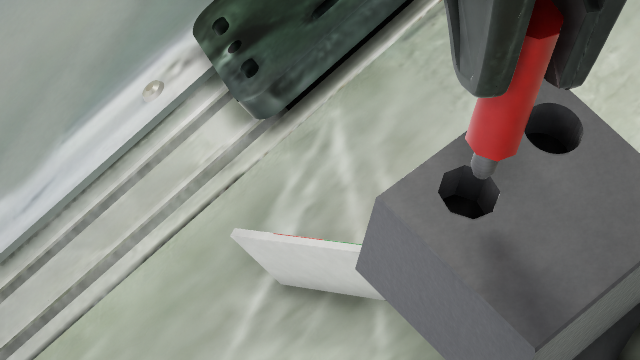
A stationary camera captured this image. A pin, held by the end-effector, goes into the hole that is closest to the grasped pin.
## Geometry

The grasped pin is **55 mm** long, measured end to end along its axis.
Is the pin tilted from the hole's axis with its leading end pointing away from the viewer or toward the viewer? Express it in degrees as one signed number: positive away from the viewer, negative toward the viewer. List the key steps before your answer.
Leading end at (480, 173)
50 mm back along its center line: (529, 31)
If it were straight, that would be at (529, 44)
The difference has a component of 12.7 px away from the viewer
At about 3.73 px/mm, that's 12.7 / 3.73 = 3.4 mm
Its back end leans asin(3.4 / 50) = 4° that way, so its leading end points toward the viewer
=> -4

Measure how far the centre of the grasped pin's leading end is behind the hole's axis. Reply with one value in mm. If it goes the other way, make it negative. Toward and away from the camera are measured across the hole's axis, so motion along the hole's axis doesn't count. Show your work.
Leading end at (480, 173), hole at (469, 192)
Gap along the axis ≈ 10.4 mm
Pushed straight in, it lands at (471, 197)
Its miss has a component of 4.0 px toward the viewer
Scale that way ≈ 3.51 px/mm
Offset = 4.0 / 3.51 = 1.1 mm
=> -1.1

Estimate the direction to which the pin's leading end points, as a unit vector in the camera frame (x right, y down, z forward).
[-0.13, 0.59, 0.80]

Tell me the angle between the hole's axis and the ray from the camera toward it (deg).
34
